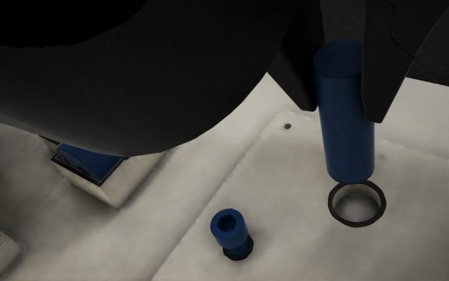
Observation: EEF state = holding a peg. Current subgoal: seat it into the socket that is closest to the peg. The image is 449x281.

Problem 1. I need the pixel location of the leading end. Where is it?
(350, 166)
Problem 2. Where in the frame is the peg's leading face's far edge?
(348, 148)
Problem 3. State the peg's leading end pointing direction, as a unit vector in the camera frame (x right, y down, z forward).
[0.25, 0.64, 0.73]
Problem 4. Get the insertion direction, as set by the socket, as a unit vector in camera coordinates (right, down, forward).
[0.26, 0.64, 0.72]
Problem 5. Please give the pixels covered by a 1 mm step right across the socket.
2.7
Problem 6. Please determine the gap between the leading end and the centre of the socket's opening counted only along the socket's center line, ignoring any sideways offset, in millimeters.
26 mm
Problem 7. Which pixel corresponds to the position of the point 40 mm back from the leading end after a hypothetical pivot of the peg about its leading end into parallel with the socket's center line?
(342, 81)
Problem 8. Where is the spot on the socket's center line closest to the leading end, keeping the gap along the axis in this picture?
(352, 160)
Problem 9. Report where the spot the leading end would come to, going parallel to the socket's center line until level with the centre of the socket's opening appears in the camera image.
(354, 206)
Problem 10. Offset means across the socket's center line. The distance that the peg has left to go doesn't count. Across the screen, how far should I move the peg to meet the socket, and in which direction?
1 mm to the right
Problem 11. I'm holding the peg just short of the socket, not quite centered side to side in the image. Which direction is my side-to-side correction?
Rightward.
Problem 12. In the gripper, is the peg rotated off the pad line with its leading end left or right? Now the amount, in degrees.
Left, 1 deg
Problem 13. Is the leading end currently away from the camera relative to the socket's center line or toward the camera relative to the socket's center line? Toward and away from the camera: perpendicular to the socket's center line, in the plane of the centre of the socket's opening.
Toward
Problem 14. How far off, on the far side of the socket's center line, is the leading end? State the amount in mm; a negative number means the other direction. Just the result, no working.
-2
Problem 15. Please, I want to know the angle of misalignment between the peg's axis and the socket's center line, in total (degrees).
1 deg
